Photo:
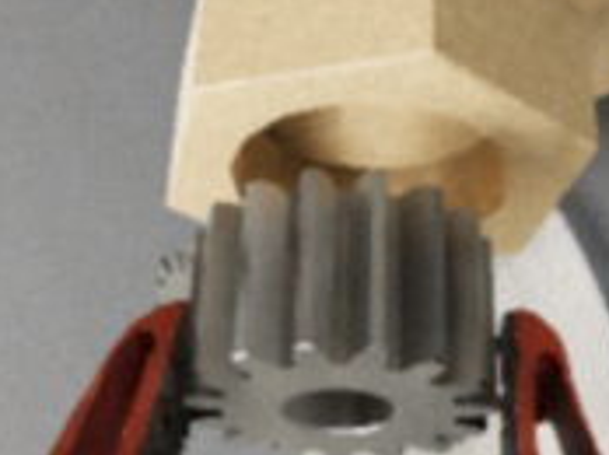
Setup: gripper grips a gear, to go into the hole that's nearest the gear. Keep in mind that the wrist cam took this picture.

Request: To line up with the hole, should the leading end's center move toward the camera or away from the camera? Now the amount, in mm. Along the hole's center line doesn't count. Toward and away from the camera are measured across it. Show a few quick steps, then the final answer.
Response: Leading end at (343, 244), hole at (371, 181)
Gap along the axis ≈ 13.3 mm
Pushed straight in, it lands at (346, 165)
Its miss has a component of 14.9 px toward the camera
Scale that way ≈ 3.37 px/mm
Offset = 14.9 / 3.37 = 4.4 mm
=> 4.4 mm away
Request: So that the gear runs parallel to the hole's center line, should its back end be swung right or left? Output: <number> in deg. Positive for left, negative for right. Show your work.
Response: Leading end at (343, 244)
20 mm back along its center line: (339, 374)
If it were straight, that would be at (338, 375)
The difference has a component of 1.1 px right
At about 7.37 px/mm, that's 1.1 / 7.37 = 0.1 mm
Its back end leans asin(0.1 / 20) = 0° that way
=> 0
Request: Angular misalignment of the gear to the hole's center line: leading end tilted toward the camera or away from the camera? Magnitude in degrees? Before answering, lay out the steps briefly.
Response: If it were straight, the gear would be seen about 63° from end-on
It's seen about 62° from end-on
Its back end leans 63 - 62 = 1° toward the camera, so its leading end points away from the camera
=> 1° away
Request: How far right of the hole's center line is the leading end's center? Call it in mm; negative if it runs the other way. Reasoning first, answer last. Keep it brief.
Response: Leading end at (343, 244), hole at (371, 181)
Gap along the axis ≈ 13.3 mm
Pushed straight in, it lands at (346, 165)
Its miss has a component of 26.0 px left
Scale that way ≈ 6.6 px/mm
Offset = 26.0 / 6.6 = 3.9 mm
=> -3.9
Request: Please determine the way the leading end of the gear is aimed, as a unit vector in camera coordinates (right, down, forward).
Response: [0.04, -0.82, 0.57]
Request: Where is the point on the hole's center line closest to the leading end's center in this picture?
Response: (369, 258)
